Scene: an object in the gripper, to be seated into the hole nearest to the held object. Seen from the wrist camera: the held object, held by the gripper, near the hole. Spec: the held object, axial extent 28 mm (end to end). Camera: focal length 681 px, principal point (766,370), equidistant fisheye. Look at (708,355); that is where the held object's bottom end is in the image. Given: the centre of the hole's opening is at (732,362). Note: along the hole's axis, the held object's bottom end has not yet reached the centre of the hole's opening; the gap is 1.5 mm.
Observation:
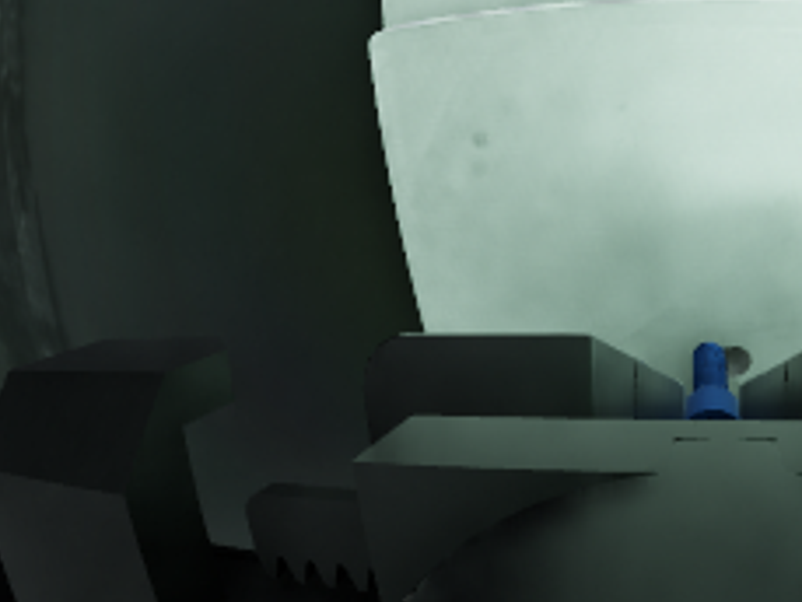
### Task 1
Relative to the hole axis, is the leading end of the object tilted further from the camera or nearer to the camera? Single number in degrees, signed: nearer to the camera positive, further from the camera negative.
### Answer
+0.9
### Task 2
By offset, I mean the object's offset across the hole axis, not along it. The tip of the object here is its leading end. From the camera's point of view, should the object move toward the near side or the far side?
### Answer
Toward the far side.
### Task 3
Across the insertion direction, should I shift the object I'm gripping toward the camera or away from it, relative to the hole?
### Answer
I should shift it away from the camera.
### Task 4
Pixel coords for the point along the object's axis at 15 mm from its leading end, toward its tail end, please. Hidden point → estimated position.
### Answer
(710,394)
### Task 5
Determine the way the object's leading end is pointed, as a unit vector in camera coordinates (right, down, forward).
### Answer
[-0.09, -0.58, 0.81]
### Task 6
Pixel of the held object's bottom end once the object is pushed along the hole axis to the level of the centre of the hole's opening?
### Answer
(708,352)
